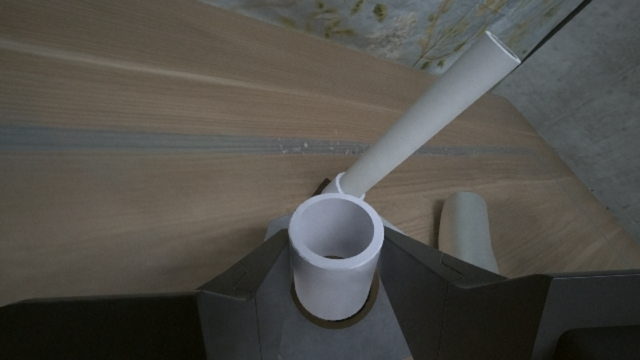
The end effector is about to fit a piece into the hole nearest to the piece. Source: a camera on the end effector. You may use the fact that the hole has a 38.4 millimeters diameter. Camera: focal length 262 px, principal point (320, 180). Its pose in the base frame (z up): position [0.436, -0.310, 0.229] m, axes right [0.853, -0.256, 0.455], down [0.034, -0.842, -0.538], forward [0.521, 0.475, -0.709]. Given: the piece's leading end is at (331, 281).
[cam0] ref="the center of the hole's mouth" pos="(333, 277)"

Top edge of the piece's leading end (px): (330, 249)
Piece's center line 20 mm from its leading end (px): (333, 257)
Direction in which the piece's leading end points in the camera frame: [0.00, 0.74, 0.67]
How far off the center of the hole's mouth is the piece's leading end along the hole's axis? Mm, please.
Unclear when looking along the axis: roughly 0 to 12 mm. A side view would settle it.
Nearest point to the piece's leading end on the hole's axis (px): (332, 275)
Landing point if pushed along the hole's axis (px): (333, 283)
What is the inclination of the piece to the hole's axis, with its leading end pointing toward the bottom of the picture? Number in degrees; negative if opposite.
20
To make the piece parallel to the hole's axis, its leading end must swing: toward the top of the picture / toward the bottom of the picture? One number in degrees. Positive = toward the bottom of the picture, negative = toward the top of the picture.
-20
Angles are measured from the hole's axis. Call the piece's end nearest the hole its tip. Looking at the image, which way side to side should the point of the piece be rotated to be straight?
Right
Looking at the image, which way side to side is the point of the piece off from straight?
Left
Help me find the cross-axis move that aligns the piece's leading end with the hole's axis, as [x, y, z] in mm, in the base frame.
[0.7, 2.6, 0.5]
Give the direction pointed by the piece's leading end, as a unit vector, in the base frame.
[0.37, -0.31, -0.88]
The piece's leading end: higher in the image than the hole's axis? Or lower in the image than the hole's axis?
Lower
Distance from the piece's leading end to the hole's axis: 2.7 mm
